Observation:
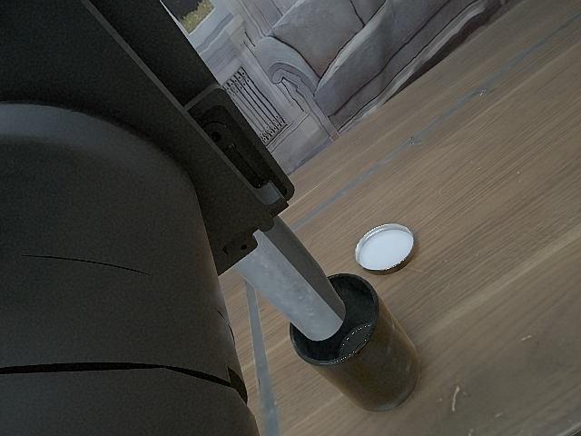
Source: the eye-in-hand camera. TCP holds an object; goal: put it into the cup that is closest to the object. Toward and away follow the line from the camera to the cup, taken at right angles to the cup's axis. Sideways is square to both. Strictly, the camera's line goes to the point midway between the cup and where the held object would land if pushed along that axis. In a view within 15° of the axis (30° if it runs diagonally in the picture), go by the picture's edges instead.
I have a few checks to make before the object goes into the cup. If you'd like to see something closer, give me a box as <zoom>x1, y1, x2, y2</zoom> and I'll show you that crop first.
<zoom>260, 210, 440, 390</zoom>
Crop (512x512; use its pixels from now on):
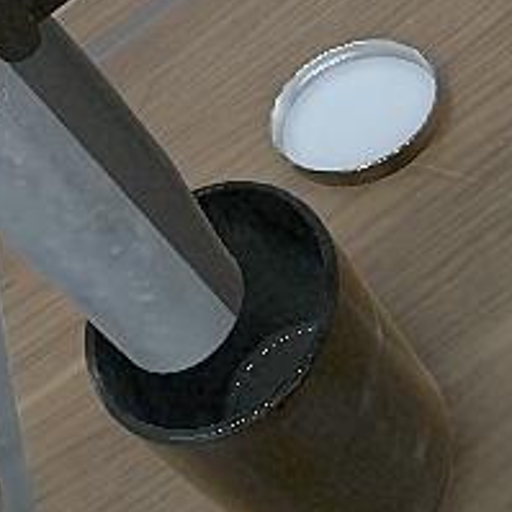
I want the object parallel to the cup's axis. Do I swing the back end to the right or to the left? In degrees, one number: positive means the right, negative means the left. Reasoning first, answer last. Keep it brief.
Bottom at (180, 304)
50 mm back along its center line: (95, 214)
If it were straight, that would be at (96, 214)
The difference has a component of 0.2 px to the left
At about 3.47 px/mm, that's 0.2 / 3.47 = 0.1 mm
Its back end leans asin(0.1 / 50) = 0° that way
Answer: 0
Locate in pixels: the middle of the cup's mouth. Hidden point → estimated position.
(200, 295)
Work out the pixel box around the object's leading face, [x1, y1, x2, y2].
[120, 242, 244, 374]
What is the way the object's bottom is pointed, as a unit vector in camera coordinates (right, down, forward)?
[0.55, 0.69, 0.47]
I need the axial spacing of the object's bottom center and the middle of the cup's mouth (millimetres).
2.8
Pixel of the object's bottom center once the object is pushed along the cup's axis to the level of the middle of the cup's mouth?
(184, 309)
